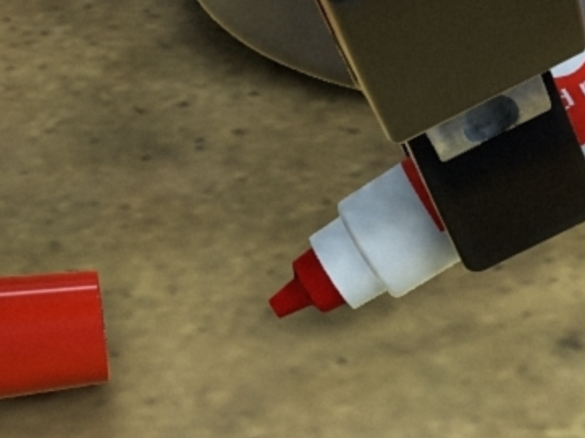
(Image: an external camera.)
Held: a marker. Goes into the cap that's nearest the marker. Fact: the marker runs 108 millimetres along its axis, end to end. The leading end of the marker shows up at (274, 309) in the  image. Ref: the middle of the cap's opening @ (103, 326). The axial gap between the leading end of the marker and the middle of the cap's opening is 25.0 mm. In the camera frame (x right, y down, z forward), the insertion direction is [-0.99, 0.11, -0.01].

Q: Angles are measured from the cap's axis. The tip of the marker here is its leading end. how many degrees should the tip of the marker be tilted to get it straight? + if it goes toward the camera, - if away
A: +12°
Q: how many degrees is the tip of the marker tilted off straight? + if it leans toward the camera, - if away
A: -12°
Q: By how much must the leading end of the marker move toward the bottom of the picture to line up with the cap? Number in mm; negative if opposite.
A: -0.3
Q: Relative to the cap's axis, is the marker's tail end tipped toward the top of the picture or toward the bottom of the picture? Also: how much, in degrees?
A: 26 deg up
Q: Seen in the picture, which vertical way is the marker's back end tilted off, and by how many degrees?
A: Up, 26°
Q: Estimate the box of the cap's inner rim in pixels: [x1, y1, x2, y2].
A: [98, 280, 108, 371]
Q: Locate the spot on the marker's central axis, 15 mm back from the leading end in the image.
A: (361, 254)
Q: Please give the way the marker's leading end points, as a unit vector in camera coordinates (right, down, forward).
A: [-0.83, 0.52, 0.18]
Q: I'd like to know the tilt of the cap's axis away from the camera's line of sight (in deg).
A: 90
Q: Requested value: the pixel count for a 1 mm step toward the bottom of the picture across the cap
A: 6.9
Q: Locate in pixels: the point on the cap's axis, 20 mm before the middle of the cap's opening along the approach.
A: (240, 310)
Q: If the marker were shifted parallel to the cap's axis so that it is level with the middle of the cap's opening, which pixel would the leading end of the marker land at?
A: (104, 327)
